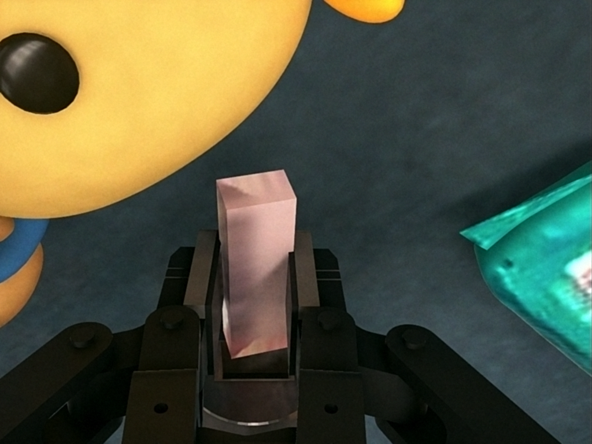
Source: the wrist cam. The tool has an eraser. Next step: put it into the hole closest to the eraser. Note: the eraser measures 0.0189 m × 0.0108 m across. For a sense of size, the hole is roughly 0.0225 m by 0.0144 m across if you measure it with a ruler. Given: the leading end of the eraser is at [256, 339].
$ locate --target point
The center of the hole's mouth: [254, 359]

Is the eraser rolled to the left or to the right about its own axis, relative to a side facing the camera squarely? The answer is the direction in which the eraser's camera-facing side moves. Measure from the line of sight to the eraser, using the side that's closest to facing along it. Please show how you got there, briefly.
Across its leading end, its midline runs from [227, 346] to [284, 333]
Square to the camera, that would run from [226, 339] to [285, 339]
So it's rolled about 16° to the right
=> Right

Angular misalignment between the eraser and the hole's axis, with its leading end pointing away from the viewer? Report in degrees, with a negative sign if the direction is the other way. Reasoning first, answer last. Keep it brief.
If it were straight, the eraser would be seen about 39° from end-on
It's seen about 33° from end-on
Its tail end leans 39 - 33 = 6° toward the viewer, so its leading end points away from the viewer
=> 6

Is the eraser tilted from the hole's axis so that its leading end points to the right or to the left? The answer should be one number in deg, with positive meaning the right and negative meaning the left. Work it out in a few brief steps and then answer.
Leading end at [256, 339]
50 mm back along its center line: [257, 234]
If it were straight, that would be at [253, 220]
The difference has a component of 3.6 px to the right
At about 3.75 px/mm, that's 3.6 / 3.75 = 1.0 mm
Its tail end leans asin(1.0 / 50) = 1° that way, so its leading end points to the left
=> -1

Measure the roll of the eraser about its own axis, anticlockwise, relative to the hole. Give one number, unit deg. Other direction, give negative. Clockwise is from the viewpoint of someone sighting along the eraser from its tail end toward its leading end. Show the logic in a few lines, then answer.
Across its leading end, its midline runs from [227, 346] to [284, 333]
Matched to the hole, that would run from [226, 339] to [285, 340]
So it's rolled about 16° anticlockwise
=> 16

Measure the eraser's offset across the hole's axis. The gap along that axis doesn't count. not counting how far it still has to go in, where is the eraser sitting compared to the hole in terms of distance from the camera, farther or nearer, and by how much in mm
farther, 5.9 mm

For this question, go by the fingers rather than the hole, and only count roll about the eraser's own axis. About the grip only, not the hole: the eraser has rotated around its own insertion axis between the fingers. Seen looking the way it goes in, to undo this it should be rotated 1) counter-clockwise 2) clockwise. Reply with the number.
2

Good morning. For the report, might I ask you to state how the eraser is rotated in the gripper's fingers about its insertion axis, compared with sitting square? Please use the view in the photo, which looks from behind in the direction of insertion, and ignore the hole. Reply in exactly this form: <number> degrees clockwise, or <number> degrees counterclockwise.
16 degrees counterclockwise
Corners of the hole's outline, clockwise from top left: [220, 341], [289, 341], [290, 378], [217, 379]
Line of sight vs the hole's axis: 38°
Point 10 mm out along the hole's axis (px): [254, 339]
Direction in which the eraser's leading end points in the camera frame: [-0.05, 0.69, 0.72]
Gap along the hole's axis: 2.7 mm
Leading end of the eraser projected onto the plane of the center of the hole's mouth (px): [256, 345]
